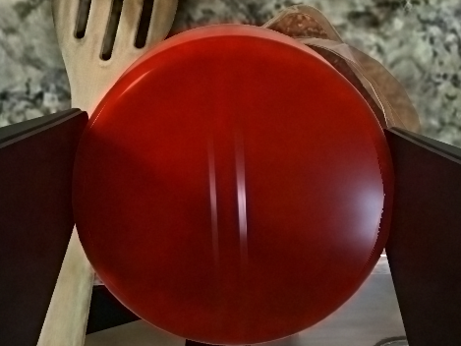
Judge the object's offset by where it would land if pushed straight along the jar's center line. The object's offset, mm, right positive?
-17 mm

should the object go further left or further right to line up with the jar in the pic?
further right

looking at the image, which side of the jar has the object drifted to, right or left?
left

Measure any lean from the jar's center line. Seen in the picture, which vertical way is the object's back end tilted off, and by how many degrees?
Down, 8°
